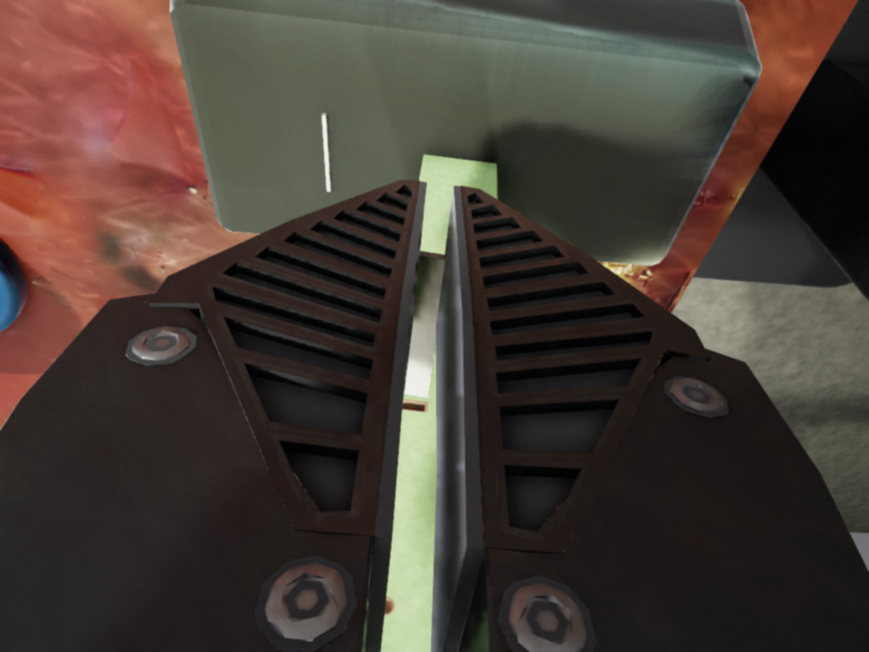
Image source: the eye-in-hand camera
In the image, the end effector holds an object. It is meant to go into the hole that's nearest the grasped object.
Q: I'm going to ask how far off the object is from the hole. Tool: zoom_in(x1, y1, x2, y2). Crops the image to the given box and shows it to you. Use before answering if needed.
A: zoom_in(320, 280, 550, 510)
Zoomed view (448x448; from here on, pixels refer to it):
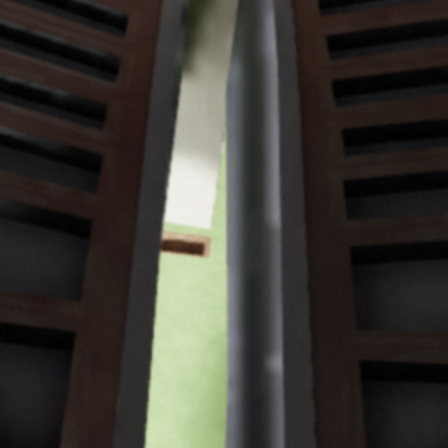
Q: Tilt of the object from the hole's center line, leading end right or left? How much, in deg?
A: 0°
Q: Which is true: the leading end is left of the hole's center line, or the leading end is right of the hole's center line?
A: right
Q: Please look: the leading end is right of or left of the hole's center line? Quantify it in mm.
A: right, 0.7 mm
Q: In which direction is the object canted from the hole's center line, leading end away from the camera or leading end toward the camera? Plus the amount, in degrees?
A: toward, 5°
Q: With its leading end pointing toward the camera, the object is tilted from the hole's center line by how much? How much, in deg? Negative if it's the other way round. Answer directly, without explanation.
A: +5
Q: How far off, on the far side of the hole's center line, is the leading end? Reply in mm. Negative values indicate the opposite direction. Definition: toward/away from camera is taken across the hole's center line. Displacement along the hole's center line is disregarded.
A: -5.5
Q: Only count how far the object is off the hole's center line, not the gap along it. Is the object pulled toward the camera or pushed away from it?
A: pulled
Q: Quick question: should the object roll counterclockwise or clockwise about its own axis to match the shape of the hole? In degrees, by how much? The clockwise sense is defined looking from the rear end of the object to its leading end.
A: counterclockwise, 3°
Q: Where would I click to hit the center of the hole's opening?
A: [178, 243]
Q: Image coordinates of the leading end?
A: [187, 221]
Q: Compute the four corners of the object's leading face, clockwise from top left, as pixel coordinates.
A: [164, 212], [212, 219], [210, 230], [162, 222]
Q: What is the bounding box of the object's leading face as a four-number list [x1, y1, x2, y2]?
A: [162, 212, 212, 230]
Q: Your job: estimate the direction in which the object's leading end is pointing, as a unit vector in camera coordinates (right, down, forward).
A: [-0.10, 0.75, 0.65]
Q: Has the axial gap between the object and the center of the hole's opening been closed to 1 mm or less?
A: no
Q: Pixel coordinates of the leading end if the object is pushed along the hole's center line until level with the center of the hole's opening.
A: [180, 282]
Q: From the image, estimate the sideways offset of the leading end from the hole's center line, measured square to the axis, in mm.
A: 5.5 mm
